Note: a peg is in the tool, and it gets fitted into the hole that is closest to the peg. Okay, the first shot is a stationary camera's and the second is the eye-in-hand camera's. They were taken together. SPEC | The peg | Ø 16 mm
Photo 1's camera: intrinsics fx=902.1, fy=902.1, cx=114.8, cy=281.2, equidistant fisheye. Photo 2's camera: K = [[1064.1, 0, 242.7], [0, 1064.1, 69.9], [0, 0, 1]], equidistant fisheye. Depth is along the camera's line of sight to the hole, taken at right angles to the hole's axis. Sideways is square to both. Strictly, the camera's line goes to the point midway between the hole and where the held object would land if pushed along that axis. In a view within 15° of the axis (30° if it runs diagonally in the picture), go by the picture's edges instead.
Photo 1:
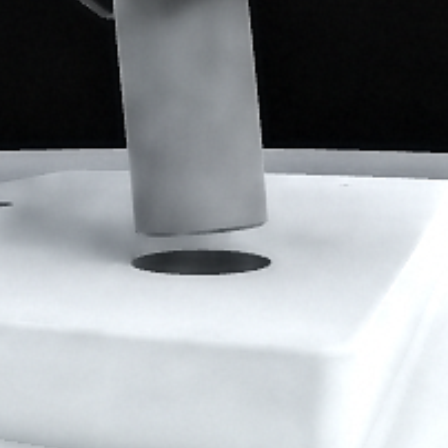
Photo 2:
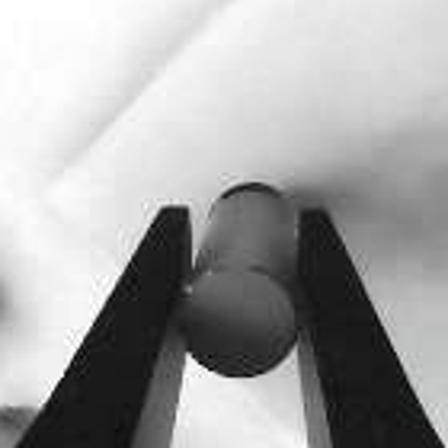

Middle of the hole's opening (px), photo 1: (200, 260)
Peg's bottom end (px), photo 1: (201, 228)
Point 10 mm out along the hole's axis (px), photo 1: (200, 178)
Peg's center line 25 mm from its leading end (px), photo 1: (182, 21)
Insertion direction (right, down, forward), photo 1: [0.03, 0.98, 0.20]
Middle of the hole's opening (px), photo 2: (254, 228)
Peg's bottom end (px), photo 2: (251, 235)
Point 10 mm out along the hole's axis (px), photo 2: (247, 244)
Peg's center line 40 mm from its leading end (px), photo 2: (241, 302)
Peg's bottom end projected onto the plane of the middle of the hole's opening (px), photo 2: (253, 229)
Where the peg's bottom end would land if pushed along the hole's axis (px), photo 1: (202, 260)

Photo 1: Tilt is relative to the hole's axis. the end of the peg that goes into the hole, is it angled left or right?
right

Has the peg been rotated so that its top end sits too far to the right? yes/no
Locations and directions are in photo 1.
no

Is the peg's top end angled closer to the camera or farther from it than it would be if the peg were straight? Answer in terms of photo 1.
It's angled farther from the camera.

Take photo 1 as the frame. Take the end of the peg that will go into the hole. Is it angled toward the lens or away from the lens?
Toward the lens

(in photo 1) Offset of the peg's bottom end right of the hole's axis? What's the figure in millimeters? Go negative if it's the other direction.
0.1

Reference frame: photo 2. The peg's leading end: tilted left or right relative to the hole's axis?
Left

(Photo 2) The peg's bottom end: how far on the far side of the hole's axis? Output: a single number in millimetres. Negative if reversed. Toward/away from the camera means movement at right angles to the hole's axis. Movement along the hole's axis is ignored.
0.1
